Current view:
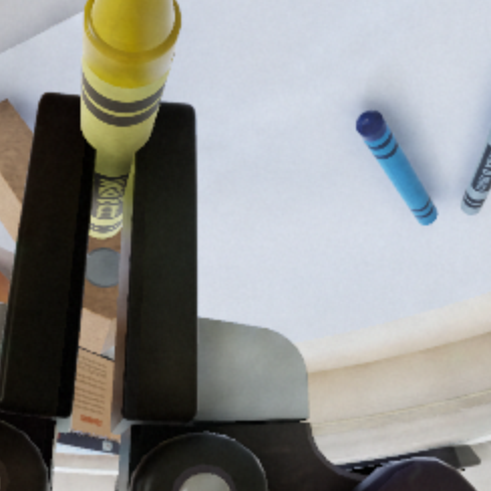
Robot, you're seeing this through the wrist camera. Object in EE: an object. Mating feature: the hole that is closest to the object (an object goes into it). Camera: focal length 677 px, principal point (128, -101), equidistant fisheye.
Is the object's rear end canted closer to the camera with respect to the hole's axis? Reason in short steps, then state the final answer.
Leading end at (101, 218)
50 mm back along its center line: (113, 140)
If it were straight, that would be at (127, 64)
The difference has a component of 71.9 px closer to the camera
At about 6.5 px/mm, that's 71.9 / 6.5 = 11.1 mm
Its rear end leans asin(11.1 / 50) = 13° that way, so its leading end points farther from the camera
So: Yes
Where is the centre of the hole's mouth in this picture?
(104, 267)
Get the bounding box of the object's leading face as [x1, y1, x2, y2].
[80, 198, 122, 239]
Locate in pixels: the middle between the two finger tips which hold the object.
(113, 137)
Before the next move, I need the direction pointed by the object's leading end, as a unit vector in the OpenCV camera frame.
[-0.07, 0.62, 0.78]
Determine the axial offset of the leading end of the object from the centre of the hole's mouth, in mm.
27.7 mm
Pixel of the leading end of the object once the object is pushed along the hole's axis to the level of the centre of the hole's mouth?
(93, 266)
